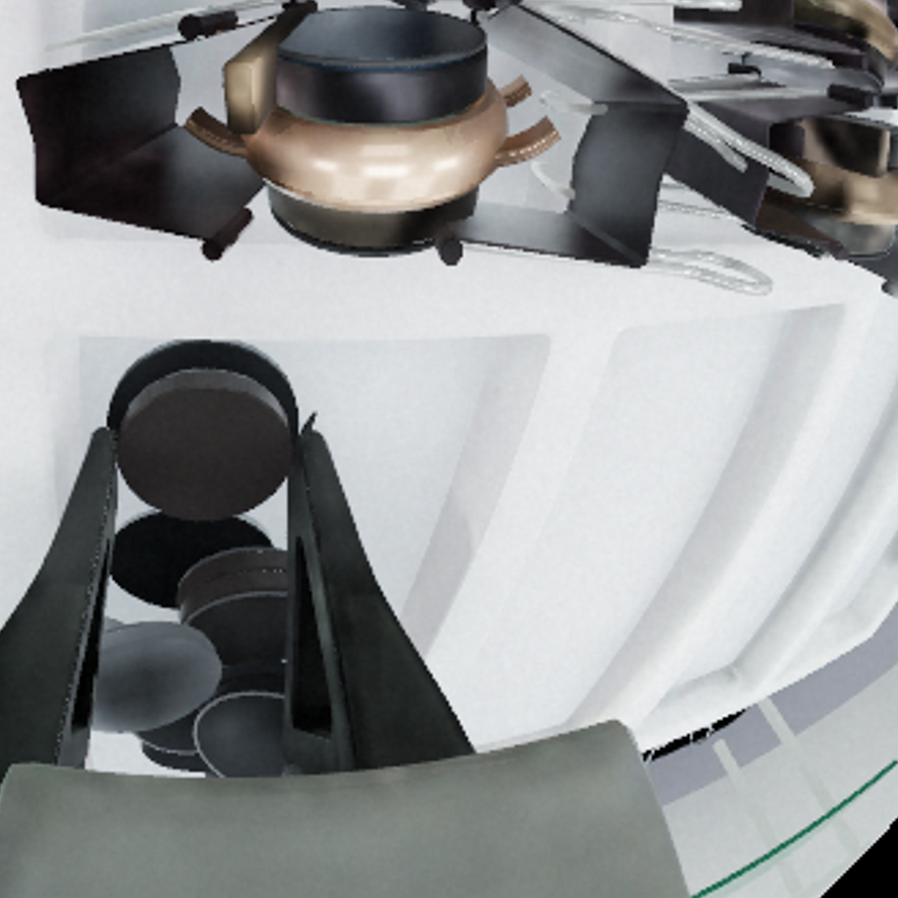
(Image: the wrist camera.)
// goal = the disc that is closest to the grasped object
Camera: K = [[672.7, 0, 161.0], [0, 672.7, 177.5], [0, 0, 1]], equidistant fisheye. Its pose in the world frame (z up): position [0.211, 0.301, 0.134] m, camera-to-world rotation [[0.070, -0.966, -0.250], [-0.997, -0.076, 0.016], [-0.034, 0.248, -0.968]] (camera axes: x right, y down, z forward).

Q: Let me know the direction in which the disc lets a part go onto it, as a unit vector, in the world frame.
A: [0.00, 0.00, -1.00]
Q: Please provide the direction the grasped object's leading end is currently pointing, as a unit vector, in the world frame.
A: [0.00, -0.02, -1.00]
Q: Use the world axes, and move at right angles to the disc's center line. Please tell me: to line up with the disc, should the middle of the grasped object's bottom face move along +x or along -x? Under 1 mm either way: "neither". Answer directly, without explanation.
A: neither
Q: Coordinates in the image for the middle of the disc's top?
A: [204, 430]
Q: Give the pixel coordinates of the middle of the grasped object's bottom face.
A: [204, 438]
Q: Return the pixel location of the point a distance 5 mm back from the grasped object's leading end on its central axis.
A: [204, 453]
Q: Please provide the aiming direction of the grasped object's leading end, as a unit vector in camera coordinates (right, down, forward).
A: [0.05, -0.25, 0.97]
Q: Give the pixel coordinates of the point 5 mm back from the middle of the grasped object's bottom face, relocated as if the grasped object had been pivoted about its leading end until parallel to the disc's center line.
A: [205, 453]
